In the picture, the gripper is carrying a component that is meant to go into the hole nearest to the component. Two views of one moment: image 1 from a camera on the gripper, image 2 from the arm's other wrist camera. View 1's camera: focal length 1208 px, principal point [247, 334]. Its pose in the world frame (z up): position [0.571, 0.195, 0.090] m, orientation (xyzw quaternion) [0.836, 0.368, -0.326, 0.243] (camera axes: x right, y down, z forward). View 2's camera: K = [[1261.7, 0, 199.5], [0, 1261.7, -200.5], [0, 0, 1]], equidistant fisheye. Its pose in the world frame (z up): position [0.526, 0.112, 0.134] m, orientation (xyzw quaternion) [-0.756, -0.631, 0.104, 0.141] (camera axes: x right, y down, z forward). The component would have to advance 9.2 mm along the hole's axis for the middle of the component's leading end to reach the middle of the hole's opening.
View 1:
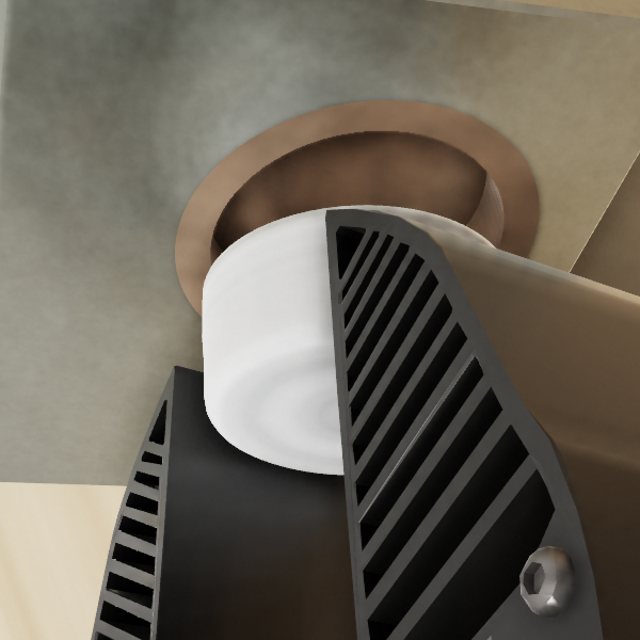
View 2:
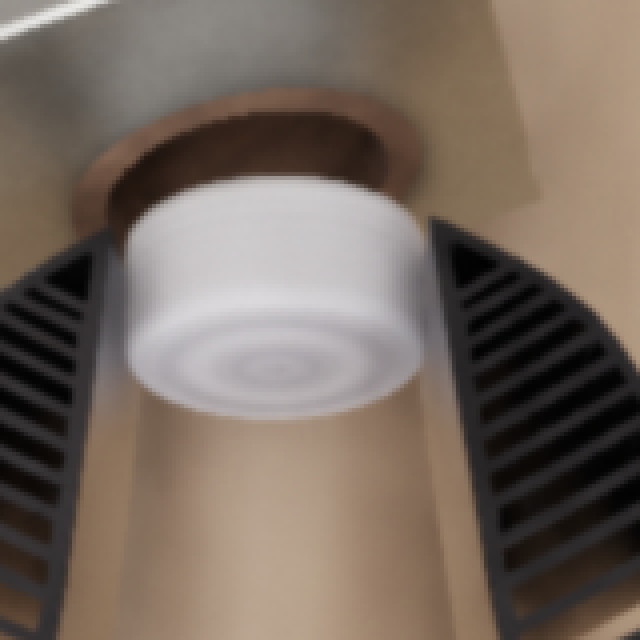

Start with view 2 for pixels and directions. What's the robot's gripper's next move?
Tilt the component's back end 11° to the right and 2° further from the camera, pivoting on its leading end. Move the component 1.2 mm to the left and 2.5 mm further from the camera. Then slide it straight in.
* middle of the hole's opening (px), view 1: [357, 245]
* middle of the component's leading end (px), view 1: [355, 297]
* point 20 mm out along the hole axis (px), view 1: [389, 391]
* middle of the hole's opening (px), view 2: [249, 195]
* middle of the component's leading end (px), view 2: [274, 253]
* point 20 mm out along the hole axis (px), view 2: [286, 354]
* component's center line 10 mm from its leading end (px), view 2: [275, 337]
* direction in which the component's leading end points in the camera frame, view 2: [0.02, -0.64, 0.77]
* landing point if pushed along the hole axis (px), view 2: [257, 181]
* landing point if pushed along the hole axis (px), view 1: [342, 233]
